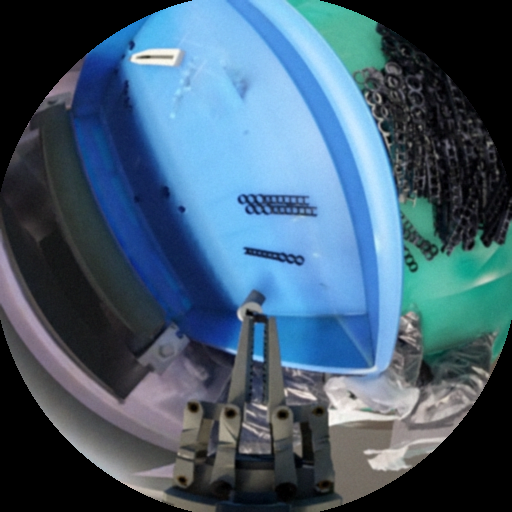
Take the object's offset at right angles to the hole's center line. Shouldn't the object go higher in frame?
Yes
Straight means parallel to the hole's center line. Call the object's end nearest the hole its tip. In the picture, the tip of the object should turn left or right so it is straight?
left
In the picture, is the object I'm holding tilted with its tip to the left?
No
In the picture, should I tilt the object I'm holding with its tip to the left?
Yes
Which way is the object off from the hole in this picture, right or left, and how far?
Right, 4.0 mm
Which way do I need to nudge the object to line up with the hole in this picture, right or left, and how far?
Left, 4.0 mm
